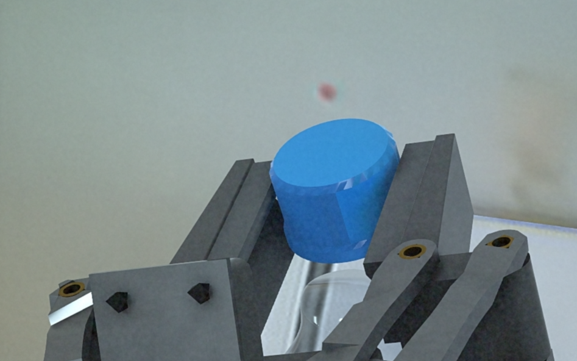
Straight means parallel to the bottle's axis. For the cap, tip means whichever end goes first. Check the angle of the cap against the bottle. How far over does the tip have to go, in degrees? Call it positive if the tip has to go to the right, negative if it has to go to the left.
-15°
